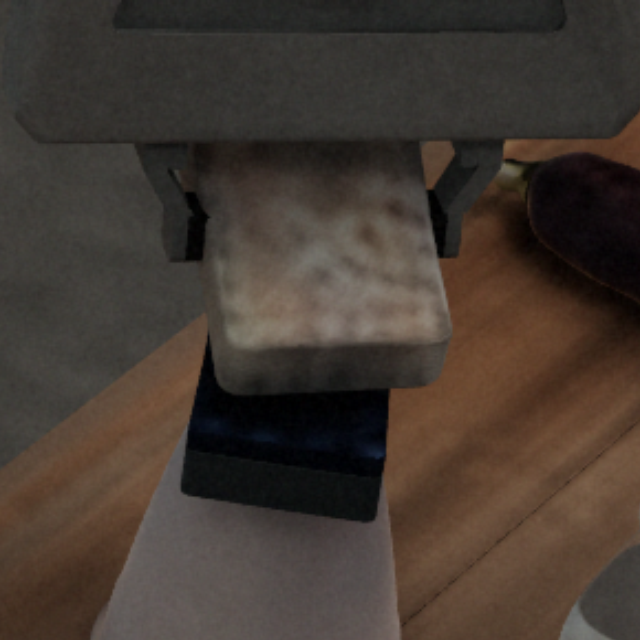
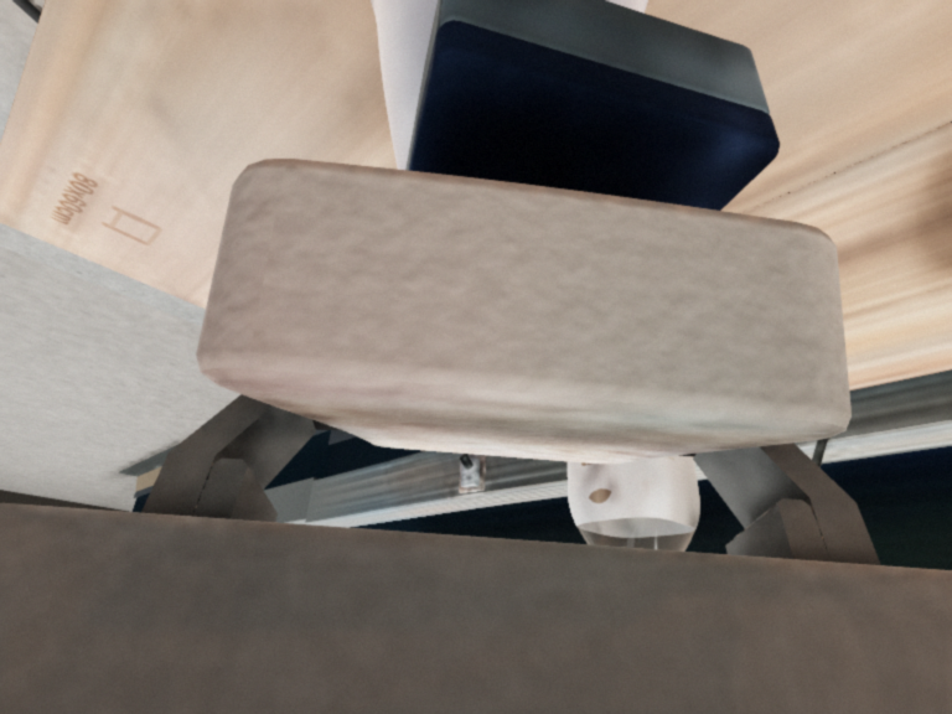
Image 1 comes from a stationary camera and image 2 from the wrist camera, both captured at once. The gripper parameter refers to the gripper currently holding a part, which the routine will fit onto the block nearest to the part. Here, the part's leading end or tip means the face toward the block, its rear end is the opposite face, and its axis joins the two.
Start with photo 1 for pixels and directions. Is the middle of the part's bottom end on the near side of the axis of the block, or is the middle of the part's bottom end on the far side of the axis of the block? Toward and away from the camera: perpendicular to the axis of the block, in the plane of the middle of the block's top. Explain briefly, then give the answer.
Photo 1: leading end at (307,249), block at (301,322)
Photo 2: leading end at (516,324), block at (498,305)
Let g be the gap along the axis, d the offset away from photo 1's camera, and s the offset to the right in photo 1
s ≈ -1.5 mm
In photo 1 it looks 23.5 mm out along the axis: 0.79 g + 0.61 d = 23.5
In photo 2 it looks 3.8 mm out along the axis: 0.84 g - 0.52 d + 0.16 s = 3.8
Solving: g = 15.9 mm, d = 17.9 mm
Answer: Far side

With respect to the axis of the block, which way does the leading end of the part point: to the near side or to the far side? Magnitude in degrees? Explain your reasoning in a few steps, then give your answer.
Leading end at (307,249)
20 mm back along its center line: (315,210)
If it were straight, that would be at (314,200)
The difference has a component of 8.9 px to the near side
At about 1.86 px/mm, that's 8.9 / 1.86 = 4.8 mm
Its rear end leans asin(4.8 / 20) = 14° that way, so its leading end points to the far side
Answer: Far side, 14 degrees

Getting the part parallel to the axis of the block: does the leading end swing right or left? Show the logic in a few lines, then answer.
Leading end at (307,249)
20 mm back along its center line: (315,210)
If it were straight, that would be at (314,200)
The difference has a component of 2.7 px right
At about 3.14 px/mm, that's 2.7 / 3.14 = 0.9 mm
Its rear end leans asin(0.9 / 20) = 3° that way, so its leading end points left
Answer: Right

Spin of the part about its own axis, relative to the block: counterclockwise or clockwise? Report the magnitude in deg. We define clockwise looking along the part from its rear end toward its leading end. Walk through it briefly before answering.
Across its leading end, its midline runs from (192,253) to (421,246)
Matched to the block, that would run from (192,230) to (422,269)
So it's rolled about 14° counterclockwise
Answer: Counterclockwise, 14 degrees
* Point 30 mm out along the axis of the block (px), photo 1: (312,248)
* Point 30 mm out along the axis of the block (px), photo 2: (494,414)
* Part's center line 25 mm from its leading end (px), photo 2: (509,440)
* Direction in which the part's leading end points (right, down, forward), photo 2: [0.08, -0.97, 0.23]
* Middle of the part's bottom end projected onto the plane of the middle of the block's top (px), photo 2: (517,264)
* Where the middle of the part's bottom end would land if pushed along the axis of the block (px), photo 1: (301,288)

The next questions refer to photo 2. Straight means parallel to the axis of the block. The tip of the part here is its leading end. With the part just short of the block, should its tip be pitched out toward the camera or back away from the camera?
Back away from the camera

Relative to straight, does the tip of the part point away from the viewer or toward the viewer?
toward
